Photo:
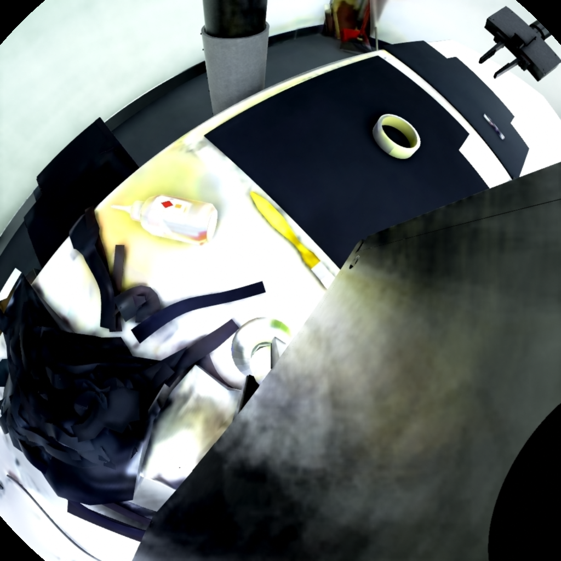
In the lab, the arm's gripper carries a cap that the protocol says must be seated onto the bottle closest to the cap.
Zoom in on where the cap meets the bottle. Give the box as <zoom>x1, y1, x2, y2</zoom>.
<zoom>220, 320, 320, 420</zoom>
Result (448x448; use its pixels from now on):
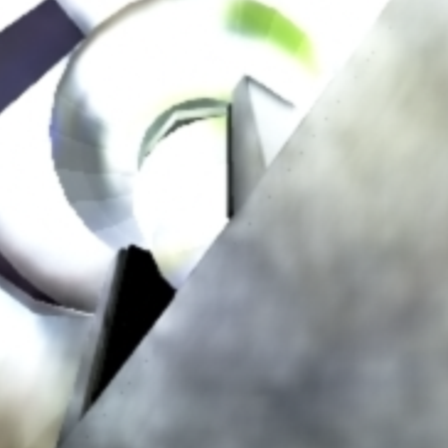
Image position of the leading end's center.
(213, 183)
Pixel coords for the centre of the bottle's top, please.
(208, 175)
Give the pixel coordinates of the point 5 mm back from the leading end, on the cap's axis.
(220, 198)
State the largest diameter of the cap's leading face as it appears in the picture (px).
162
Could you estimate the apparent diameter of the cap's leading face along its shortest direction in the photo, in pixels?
132
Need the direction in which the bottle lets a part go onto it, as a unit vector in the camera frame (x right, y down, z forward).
[-0.10, 0.14, 0.98]
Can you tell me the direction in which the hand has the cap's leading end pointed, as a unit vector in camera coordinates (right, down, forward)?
[-0.29, -0.22, 0.93]
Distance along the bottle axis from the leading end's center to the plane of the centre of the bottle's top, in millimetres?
Unclear from nearly end-on: about 0 to 20 mm. A look from the side would settle it.
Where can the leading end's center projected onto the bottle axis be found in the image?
(211, 186)
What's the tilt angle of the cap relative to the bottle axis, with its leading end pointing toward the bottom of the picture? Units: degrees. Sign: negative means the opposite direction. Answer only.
-20
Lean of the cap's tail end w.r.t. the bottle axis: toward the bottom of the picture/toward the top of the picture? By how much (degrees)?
20° down
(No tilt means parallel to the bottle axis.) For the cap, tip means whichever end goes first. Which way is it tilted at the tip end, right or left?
left
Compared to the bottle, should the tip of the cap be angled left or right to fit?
Right.
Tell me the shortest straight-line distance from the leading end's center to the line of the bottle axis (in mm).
0.5
